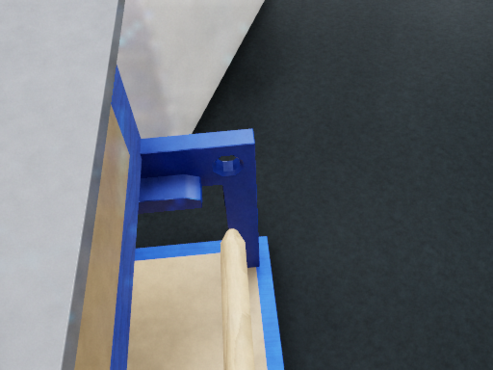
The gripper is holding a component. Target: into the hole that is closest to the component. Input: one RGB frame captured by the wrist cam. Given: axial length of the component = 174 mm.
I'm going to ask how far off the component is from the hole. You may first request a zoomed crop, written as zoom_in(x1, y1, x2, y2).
zoom_in(100, 120, 320, 340)
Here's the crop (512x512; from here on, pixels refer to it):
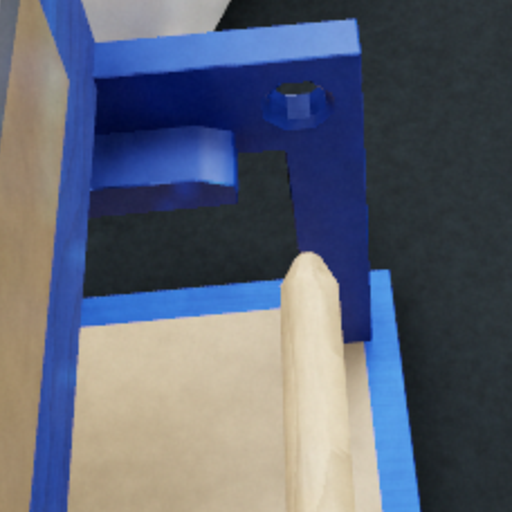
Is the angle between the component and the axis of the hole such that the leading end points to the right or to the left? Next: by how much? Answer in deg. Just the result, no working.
1° right
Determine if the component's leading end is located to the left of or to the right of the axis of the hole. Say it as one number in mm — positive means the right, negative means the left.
0
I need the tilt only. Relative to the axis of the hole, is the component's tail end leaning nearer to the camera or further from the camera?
Nearer
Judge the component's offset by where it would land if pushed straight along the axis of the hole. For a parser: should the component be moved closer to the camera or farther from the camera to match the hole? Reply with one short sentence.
It should be moved farther from the camera.
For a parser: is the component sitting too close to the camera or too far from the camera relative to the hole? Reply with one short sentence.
It is too close to the camera.
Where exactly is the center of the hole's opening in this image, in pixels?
[297, 105]
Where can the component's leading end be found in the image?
[307, 258]
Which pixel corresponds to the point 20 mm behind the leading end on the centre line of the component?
[314, 380]
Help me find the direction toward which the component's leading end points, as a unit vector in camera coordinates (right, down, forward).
[-0.06, -0.71, 0.70]
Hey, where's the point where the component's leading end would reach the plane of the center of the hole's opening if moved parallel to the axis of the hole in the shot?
[294, 81]
